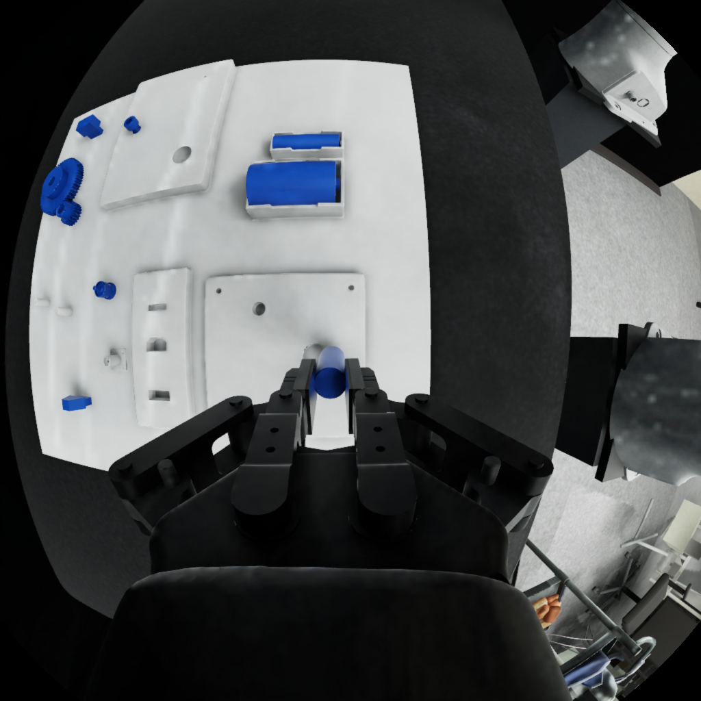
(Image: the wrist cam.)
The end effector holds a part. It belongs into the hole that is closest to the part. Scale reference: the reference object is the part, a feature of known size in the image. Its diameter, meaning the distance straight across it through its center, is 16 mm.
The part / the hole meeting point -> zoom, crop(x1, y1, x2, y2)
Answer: crop(290, 330, 390, 430)
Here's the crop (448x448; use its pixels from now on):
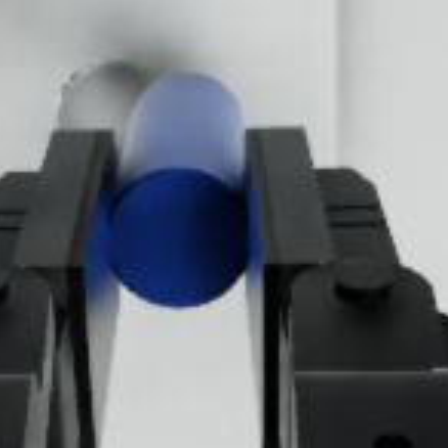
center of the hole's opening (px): (112, 120)
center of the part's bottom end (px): (187, 126)
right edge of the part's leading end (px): (244, 127)
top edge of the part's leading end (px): (187, 71)
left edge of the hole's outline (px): (53, 120)
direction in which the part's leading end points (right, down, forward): [-0.04, -0.22, 0.97]

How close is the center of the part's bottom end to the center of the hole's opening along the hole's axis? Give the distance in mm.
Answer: Can't tell exactly from nearly end-on: about 2 to 23 mm. A side view would settle it.
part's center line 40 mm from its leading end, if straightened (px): (190, 150)

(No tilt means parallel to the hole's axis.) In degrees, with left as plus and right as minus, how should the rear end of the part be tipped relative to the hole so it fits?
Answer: -2°

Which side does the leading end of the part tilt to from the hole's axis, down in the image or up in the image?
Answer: up

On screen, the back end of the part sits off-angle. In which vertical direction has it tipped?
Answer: Down

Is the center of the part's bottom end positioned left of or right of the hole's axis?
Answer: right

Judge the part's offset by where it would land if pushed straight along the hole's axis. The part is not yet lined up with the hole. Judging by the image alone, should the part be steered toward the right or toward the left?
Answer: Toward the left
